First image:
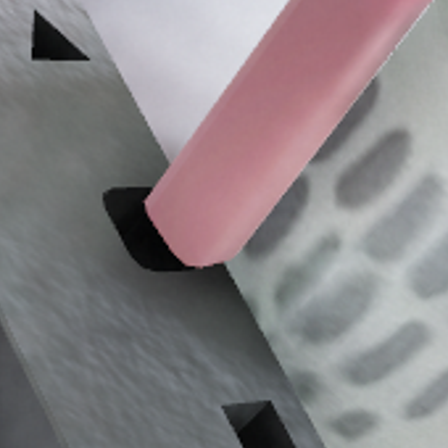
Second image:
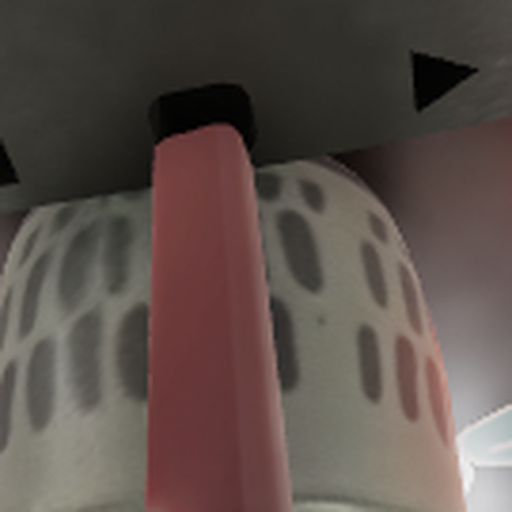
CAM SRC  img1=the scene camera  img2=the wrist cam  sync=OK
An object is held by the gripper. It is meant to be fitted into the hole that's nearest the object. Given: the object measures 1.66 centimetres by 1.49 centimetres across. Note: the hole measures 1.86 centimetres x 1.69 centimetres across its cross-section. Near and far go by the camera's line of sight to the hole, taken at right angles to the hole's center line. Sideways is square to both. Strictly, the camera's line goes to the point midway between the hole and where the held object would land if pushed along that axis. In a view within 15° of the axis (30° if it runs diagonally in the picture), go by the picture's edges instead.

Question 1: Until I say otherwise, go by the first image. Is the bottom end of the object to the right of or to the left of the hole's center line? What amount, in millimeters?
5 mm right
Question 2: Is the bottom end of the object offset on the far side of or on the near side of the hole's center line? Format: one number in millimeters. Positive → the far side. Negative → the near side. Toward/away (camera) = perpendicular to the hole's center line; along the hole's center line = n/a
5
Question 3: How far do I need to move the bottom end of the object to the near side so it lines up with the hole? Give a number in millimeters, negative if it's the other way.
5
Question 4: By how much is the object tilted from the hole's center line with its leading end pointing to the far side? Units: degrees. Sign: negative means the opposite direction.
5
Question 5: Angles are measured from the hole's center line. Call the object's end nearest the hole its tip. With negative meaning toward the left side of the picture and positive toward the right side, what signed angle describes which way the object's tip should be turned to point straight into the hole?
-4°
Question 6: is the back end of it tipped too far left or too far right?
left
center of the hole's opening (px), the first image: [152, 228]
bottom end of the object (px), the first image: [191, 226]
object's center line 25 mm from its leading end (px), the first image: [257, 138]
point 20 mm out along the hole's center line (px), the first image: [213, 158]
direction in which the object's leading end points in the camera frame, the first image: [-0.40, 0.61, 0.68]
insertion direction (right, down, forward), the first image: [-0.49, 0.61, 0.62]
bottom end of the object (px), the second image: [203, 163]
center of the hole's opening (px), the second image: [203, 125]
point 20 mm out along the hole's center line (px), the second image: [208, 201]
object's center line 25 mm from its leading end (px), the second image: [207, 252]
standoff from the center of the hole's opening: 2 mm
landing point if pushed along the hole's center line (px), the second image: [202, 155]
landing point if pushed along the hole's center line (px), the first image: [184, 234]
